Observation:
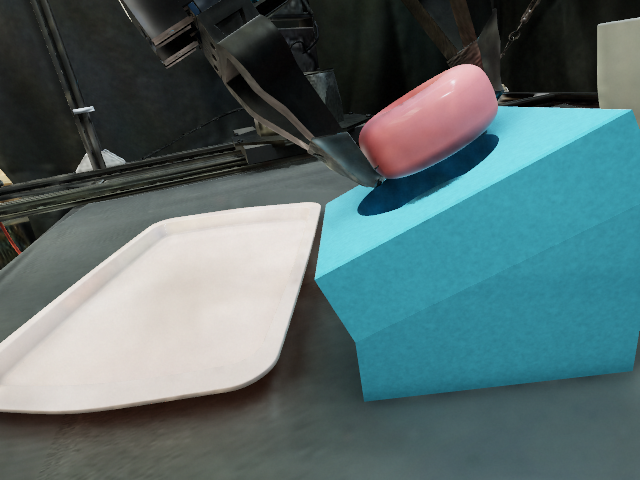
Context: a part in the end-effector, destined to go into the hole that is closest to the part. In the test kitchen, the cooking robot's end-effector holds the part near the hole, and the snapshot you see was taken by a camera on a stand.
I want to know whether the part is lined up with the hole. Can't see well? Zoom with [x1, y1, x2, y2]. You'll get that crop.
[240, 0, 560, 320]
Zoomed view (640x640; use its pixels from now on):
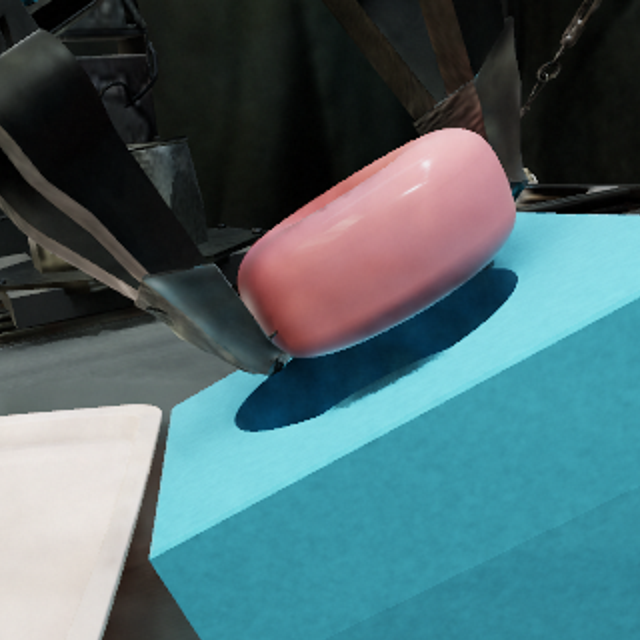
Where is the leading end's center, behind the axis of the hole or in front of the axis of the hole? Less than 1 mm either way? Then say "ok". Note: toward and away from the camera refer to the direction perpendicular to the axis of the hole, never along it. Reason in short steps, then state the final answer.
Leading end at (397, 298), hole at (365, 348)
Gap along the axis ≈ 2.9 mm
Pushed straight in, it lands at (403, 309)
Its miss has a component of 16.7 px away from the viewer
Scale that way ≈ 1.05 px/mm
Offset = 16.7 / 1.05 = 15.9 mm
Final answer: Behind
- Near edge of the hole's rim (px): (380, 388)
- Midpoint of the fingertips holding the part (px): (393, 293)
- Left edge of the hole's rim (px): (234, 417)
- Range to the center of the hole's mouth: 17.8 cm
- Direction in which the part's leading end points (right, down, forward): [0.54, 0.81, 0.24]
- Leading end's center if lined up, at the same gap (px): (359, 336)
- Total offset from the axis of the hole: 19.0 mm
